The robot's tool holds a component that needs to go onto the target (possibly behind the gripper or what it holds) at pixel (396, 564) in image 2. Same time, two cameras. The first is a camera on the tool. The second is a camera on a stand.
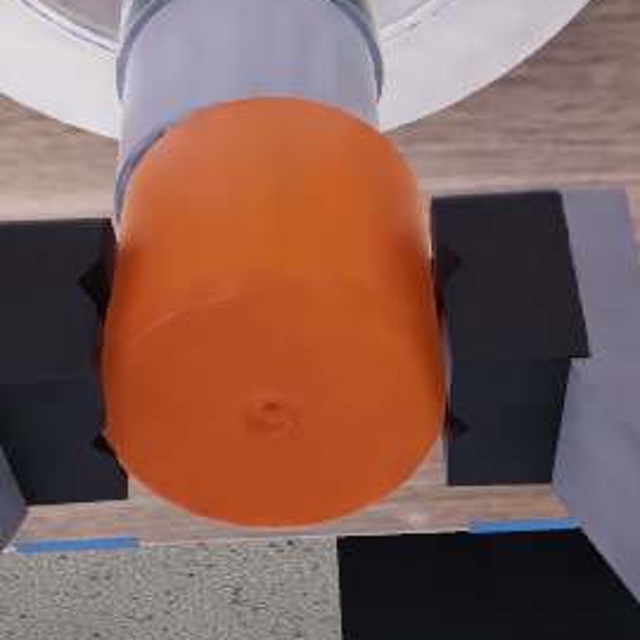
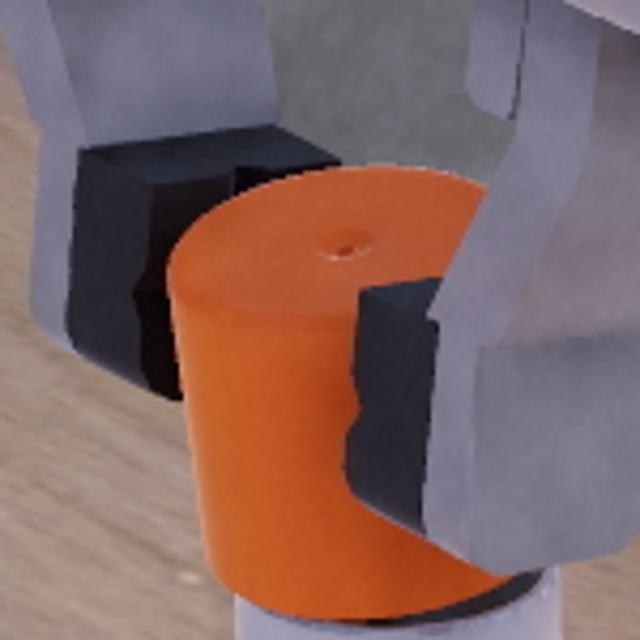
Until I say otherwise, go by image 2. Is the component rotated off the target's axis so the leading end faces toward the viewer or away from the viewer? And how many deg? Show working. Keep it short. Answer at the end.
If it were straight, the component would be seen about 66° from end-on
It's seen about 61° from end-on
Its rear end leans 66 - 61 = 5° toward the viewer, so its leading end points away from the viewer
=> away, 5°
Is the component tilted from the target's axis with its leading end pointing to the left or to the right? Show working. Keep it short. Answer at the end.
Leading end at [381, 531]
20 mm back along its center line: [351, 293]
If it were straight, that would be at [376, 282]
The difference has a component of 25.7 px to the left
At about 13.61 px/mm, that's 25.7 / 13.61 = 1.9 mm
Its rear end leans asin(1.9 / 20) = 5° that way, so its leading end points to the right
=> right
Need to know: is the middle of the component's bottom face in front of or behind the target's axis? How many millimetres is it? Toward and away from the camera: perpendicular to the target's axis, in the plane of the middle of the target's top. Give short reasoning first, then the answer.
Image 2: leading end at [381, 531], target at [396, 564]
Image 1: leading end at [272, 225], target at [250, 210]
Let g be the gap along the axis, d the offset away from image 2's camera, and s the offset to the right in image 2
s ≈ -1.1 mm
In image 2 it looks 2.5 mm out along the axis: 0.91 g + 0.41 d = 2.5
In image 1 it looks 1.9 mm across the axis (right is positive): 0.85 d - 0.53 s = 1.9
Solving: g = 2.0 mm, d = 1.5 mm
=> behind, 1.5 mm
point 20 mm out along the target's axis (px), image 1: [252, 381]
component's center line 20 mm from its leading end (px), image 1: [270, 377]
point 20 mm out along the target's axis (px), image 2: [392, 316]
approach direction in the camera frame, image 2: [0.01, 0.90, 0.44]
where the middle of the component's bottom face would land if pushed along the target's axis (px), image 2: [382, 556]
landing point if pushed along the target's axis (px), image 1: [272, 209]
